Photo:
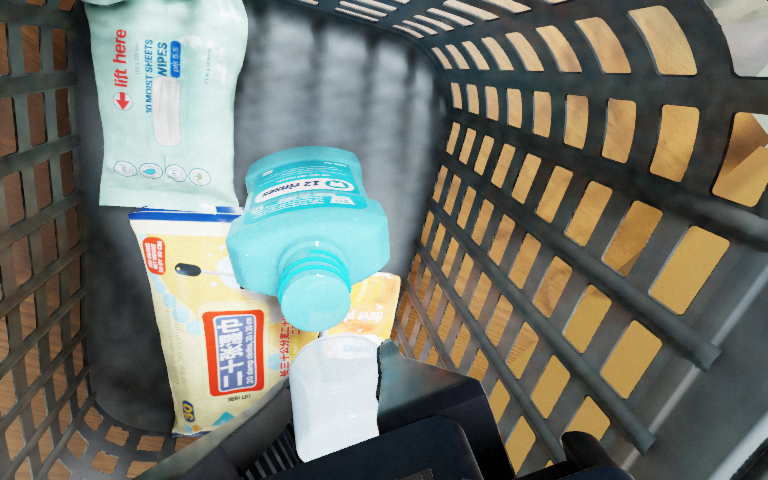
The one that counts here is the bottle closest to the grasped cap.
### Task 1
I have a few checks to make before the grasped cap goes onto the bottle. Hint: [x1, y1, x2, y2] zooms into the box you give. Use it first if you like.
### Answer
[210, 250, 440, 480]
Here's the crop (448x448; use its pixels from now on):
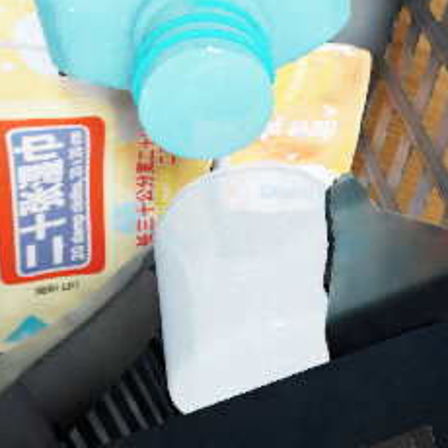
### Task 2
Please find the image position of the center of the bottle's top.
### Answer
[208, 108]
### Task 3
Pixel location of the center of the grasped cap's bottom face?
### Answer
[245, 212]
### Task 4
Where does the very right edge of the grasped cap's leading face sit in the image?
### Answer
[322, 197]
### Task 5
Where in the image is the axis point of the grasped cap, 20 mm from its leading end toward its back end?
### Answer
[262, 310]
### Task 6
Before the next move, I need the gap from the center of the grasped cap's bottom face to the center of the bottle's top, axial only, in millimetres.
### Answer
13.6
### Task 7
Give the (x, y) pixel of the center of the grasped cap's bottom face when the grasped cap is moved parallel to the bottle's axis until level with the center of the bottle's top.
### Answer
[239, 166]
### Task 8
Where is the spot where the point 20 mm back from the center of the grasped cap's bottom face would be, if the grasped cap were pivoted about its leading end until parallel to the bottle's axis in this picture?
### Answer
[256, 295]
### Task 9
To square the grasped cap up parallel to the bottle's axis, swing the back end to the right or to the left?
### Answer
left
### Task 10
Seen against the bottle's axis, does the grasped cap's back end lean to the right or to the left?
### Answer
right
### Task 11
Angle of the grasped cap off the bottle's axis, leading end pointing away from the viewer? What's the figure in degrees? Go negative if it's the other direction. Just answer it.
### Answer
-13
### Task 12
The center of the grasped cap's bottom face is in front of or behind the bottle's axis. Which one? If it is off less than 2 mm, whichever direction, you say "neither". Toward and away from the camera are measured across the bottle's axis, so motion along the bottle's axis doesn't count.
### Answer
behind
